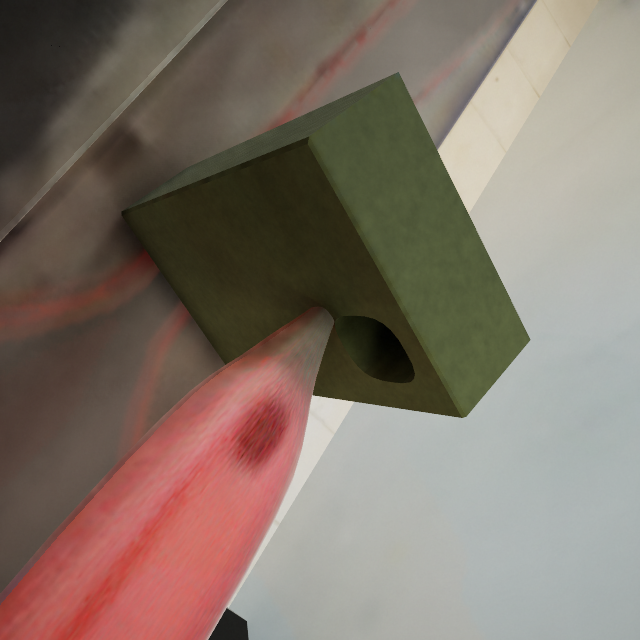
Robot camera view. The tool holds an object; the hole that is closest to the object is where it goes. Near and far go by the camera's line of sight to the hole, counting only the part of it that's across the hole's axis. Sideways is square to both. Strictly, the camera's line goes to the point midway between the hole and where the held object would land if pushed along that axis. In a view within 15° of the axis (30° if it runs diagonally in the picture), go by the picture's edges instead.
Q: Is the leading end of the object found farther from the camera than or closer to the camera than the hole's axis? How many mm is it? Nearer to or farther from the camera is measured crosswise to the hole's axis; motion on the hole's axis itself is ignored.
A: farther, 3.7 mm
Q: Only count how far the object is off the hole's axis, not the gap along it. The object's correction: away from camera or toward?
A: Toward the camera.
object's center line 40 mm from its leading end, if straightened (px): (125, 495)
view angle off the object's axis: 56 degrees
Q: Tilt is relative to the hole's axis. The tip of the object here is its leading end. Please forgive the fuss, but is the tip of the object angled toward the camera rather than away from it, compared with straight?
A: No
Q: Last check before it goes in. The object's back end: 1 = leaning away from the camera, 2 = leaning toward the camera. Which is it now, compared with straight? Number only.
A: 2
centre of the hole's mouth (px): (373, 349)
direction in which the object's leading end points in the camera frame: [0.51, -0.66, 0.55]
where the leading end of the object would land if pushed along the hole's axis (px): (323, 314)
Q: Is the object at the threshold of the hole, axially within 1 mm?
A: yes
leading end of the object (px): (321, 315)
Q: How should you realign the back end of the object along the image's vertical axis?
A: Tilt it up
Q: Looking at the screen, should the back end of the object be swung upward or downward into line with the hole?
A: upward
